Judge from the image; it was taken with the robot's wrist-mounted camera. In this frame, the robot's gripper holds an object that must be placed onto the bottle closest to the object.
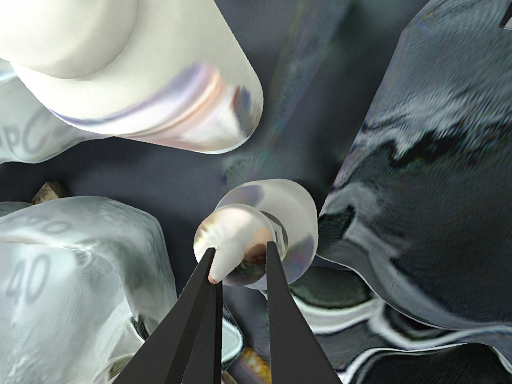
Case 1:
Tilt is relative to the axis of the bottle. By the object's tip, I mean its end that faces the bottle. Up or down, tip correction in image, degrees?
Down 9°
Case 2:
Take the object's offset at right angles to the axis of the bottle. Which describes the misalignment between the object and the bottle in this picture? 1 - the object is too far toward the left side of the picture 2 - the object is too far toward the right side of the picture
1
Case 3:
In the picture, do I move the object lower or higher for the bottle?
Move it lower in the picture.
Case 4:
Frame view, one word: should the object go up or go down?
down
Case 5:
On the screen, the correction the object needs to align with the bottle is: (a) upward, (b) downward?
(b) downward
